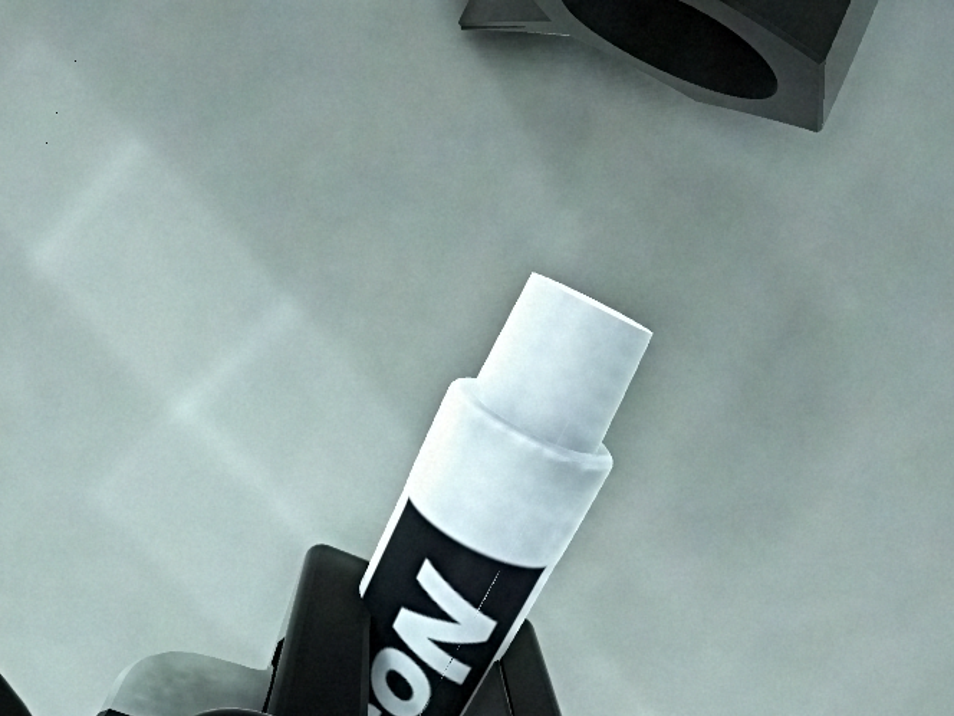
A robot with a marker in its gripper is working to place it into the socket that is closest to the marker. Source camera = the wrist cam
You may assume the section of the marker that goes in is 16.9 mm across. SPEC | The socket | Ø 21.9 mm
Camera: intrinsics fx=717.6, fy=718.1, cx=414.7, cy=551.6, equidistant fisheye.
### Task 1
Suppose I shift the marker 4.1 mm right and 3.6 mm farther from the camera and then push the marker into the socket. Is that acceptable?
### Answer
Not yet. That move goes the wrong way. Move the marker 4.1 mm left and 3.6 mm farther from the camera. Then slide it straight in.
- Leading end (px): (593, 302)
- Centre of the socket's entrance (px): (668, 40)
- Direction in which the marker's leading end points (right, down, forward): [0.39, -0.81, -0.45]
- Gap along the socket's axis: 26.6 mm
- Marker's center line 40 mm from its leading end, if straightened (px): (419, 644)
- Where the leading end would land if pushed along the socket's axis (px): (714, 49)
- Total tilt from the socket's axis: 0 degrees
